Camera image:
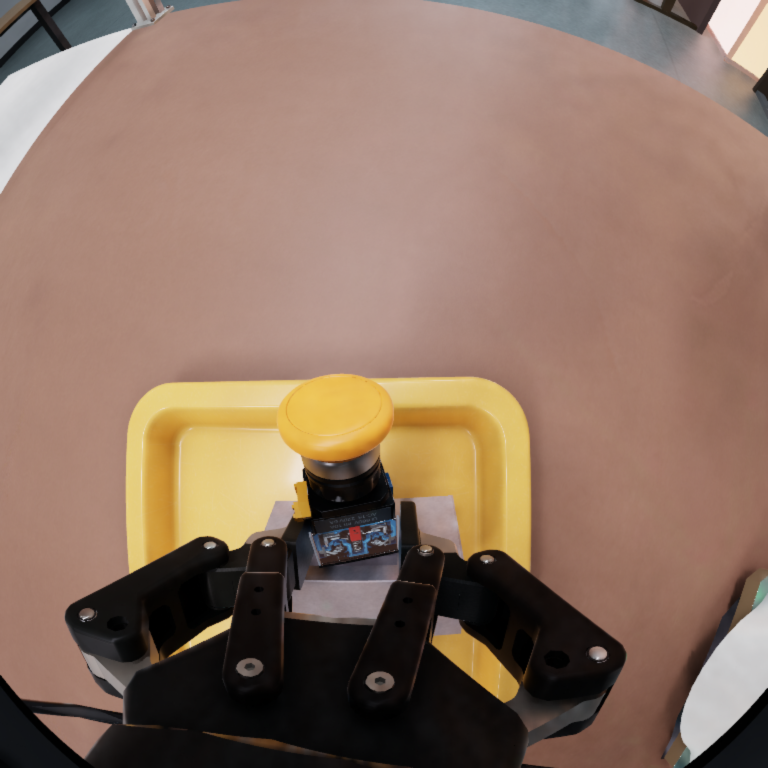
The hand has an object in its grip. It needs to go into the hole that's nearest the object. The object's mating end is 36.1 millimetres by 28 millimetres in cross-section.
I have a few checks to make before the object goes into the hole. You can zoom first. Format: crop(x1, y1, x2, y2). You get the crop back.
crop(190, 310, 550, 670)
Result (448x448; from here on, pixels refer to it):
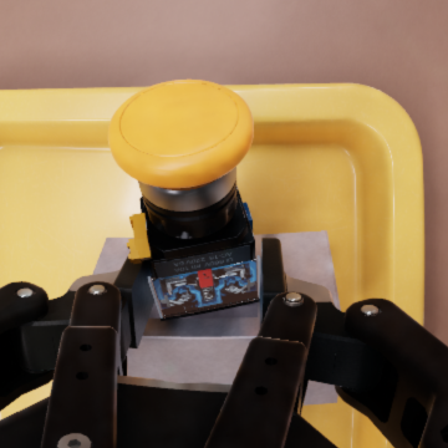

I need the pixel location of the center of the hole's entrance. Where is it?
[205, 287]

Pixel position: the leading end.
[204, 280]

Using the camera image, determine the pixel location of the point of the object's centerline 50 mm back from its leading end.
[189, 188]

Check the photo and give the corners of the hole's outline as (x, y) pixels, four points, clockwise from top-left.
[161, 261], [258, 258], [257, 317], [147, 317]

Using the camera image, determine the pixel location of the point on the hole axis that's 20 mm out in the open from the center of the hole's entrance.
[198, 248]

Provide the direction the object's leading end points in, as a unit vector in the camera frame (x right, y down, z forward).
[0.04, 0.82, 0.58]

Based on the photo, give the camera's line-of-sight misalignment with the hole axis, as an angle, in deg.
45°

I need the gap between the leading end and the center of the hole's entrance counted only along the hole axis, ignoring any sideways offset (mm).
4 mm

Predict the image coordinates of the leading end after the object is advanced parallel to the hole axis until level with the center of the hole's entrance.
[205, 287]

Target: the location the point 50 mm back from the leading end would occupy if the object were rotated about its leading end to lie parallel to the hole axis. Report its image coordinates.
[185, 166]

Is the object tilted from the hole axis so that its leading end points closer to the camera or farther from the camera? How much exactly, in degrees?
farther, 13°

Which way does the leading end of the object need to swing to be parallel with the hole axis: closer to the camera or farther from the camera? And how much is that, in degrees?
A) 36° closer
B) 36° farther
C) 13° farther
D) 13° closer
D

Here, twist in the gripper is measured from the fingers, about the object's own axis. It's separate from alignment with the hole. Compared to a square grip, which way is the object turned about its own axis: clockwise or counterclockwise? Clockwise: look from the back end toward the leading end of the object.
counterclockwise

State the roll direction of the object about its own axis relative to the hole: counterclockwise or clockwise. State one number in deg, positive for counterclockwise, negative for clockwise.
14

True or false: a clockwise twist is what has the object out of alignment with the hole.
False
